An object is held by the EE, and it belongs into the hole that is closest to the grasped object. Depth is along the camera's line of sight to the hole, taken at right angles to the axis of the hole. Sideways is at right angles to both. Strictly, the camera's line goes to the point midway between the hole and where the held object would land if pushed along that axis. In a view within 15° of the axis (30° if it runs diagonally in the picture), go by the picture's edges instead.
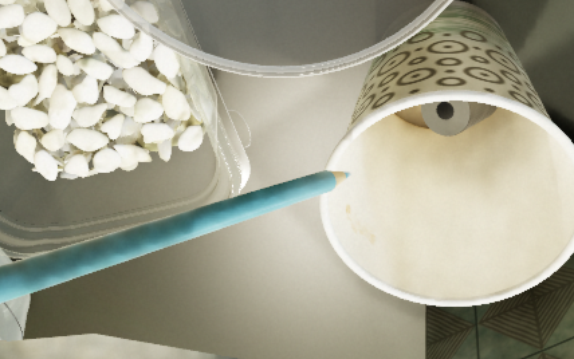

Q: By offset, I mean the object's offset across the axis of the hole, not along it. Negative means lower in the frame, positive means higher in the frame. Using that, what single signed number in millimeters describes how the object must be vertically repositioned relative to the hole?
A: +5 mm
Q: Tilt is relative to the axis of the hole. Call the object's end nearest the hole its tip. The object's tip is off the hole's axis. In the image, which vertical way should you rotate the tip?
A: Up
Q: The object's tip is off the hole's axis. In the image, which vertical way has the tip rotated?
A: Down
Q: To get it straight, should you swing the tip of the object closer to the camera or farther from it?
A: closer
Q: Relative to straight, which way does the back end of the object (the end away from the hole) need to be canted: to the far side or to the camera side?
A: Far side
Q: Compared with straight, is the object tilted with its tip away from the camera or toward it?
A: It's tilted with its tip away from the camera.
